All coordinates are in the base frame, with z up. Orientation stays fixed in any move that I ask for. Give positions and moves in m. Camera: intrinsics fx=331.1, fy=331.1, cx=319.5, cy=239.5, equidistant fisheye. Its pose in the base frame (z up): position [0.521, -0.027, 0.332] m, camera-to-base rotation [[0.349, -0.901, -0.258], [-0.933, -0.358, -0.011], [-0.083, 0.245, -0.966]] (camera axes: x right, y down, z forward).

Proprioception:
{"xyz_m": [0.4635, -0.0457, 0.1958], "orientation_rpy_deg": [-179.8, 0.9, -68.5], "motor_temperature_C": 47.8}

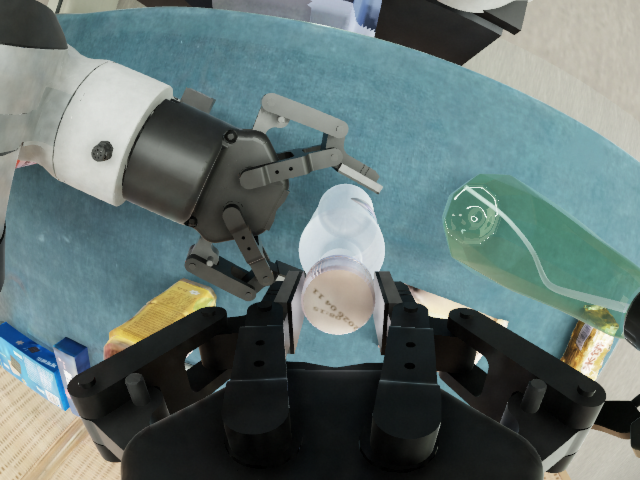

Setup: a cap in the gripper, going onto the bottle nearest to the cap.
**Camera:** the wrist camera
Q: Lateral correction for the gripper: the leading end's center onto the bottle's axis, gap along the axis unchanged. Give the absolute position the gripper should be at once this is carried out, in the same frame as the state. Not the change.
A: [0.4629, -0.0456, 0.1958]

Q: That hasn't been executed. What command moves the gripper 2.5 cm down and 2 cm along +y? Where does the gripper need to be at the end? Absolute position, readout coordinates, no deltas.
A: [0.4635, -0.0257, 0.1708]

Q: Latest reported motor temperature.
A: 47.8 C
